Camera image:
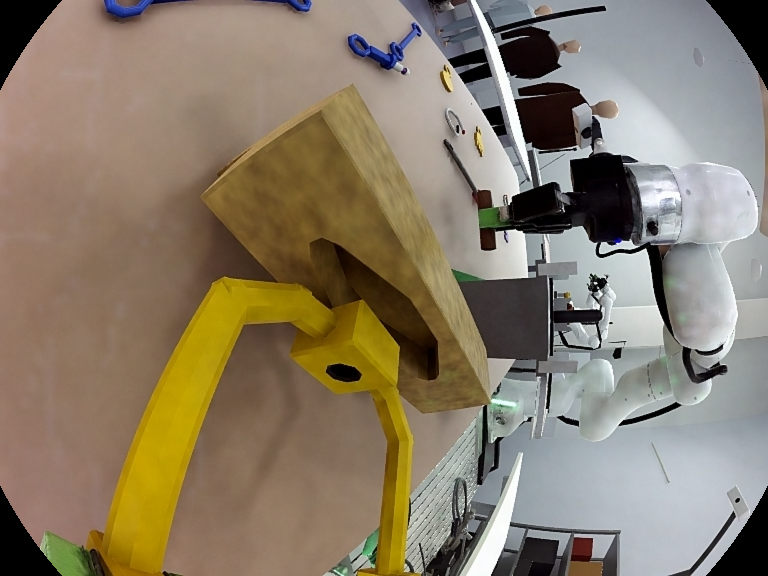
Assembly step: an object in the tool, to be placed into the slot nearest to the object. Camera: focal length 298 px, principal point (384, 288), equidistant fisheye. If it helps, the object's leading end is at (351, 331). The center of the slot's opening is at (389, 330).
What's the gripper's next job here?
Swing the object's tail end 4° away from the viewer, pivoting on its leading end. Shift the object 12.5 mm to the right and 1.0 mm away from the viewer. Then slide it straight in.
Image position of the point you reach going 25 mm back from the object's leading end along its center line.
(338, 400)
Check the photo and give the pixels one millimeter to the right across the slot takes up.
2.9
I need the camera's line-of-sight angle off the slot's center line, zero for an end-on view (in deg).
56
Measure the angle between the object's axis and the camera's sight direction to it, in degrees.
53
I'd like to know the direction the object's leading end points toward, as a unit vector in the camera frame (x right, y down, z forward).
[0.09, -0.69, 0.72]
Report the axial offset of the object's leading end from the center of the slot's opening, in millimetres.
3.3
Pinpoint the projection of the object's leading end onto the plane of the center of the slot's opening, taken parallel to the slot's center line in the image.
(353, 323)
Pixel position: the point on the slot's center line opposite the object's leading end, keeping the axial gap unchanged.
(388, 338)
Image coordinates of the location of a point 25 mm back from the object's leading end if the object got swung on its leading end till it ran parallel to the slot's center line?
(339, 402)
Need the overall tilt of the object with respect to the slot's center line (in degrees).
4
